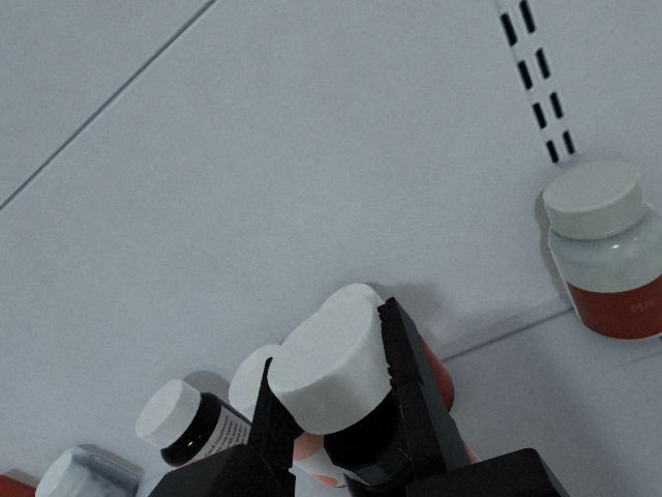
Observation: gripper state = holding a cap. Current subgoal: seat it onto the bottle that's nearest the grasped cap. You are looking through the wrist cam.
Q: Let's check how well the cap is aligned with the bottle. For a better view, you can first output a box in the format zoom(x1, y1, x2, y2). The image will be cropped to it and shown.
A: zoom(240, 127, 610, 497)
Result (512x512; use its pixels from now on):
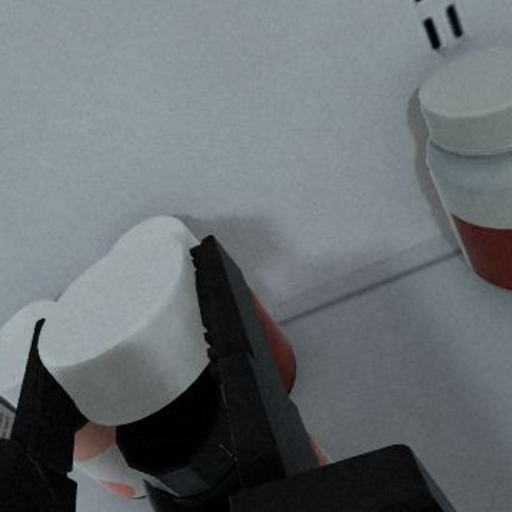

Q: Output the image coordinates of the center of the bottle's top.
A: (166, 406)

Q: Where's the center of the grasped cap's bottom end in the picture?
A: (147, 344)

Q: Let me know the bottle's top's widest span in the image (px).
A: 133

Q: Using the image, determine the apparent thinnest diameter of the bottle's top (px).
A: 99

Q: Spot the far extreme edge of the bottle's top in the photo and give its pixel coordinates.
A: (134, 374)

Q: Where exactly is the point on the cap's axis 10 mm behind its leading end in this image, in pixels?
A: (127, 318)

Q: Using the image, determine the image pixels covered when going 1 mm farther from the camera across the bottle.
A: 2.4

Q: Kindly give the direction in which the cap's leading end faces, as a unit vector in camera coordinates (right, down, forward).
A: [0.56, 0.79, 0.25]

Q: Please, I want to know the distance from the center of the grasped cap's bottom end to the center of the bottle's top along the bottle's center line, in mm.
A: 38.4

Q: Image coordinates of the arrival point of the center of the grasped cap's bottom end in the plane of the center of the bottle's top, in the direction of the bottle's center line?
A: (215, 411)

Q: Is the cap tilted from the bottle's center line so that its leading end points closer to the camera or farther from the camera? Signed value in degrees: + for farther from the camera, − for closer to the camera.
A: -10

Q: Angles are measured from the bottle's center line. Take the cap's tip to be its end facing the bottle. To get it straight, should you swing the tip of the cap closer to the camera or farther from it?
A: farther

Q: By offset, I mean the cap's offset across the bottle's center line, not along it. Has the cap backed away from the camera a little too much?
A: No

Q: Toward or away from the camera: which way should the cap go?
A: Away from the camera

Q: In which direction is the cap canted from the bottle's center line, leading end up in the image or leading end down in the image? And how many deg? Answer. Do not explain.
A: 7° down

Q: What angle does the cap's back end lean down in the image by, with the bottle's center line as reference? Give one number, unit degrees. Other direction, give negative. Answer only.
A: -7

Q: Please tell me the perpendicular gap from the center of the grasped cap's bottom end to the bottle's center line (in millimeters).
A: 18.8
